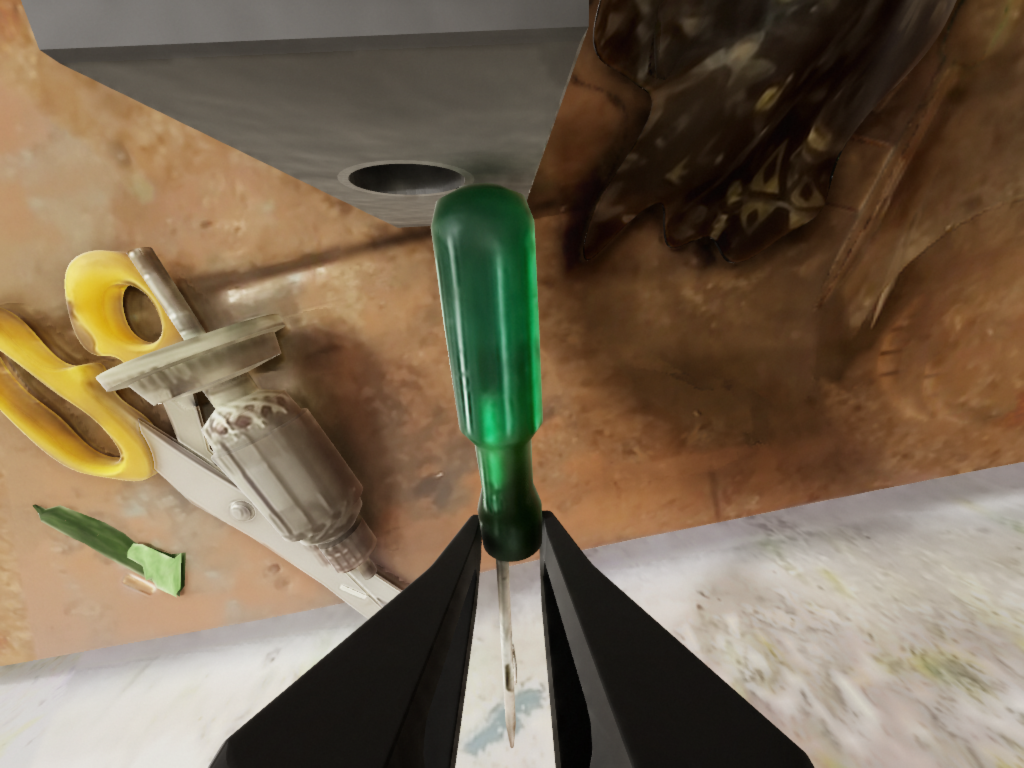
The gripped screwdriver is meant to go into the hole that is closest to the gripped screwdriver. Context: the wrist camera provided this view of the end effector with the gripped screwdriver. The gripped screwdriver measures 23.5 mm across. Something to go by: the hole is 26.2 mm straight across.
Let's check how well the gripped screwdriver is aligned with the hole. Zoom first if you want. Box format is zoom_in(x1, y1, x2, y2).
zoom_in(220, 0, 720, 500)
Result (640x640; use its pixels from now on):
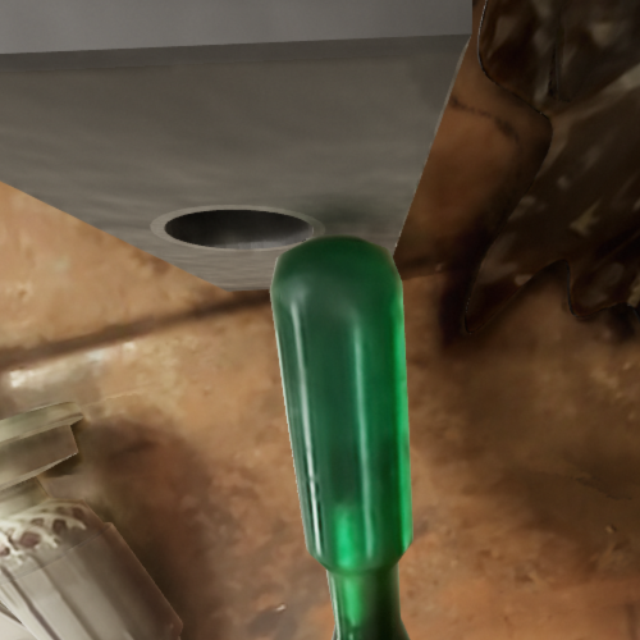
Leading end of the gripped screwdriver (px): (332, 238)
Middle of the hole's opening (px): (242, 232)
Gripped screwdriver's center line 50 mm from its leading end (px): (355, 508)
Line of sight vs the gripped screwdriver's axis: 78°
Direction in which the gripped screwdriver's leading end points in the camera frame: [-0.07, -0.95, -0.31]
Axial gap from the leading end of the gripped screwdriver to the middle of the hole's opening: 3.1 mm
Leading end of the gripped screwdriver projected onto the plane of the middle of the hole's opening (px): (330, 218)
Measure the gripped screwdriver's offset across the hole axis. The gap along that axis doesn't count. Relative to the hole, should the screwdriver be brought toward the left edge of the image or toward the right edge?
It should be brought toward the left edge.
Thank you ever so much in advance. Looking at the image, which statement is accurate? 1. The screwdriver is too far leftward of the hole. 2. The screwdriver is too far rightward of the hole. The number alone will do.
2
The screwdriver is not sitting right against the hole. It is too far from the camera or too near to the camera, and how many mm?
Too near to the camera, by 8.1 mm.
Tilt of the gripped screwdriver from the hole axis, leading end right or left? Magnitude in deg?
Left, 1°
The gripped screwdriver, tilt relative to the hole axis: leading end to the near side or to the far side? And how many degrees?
Near side, 1°
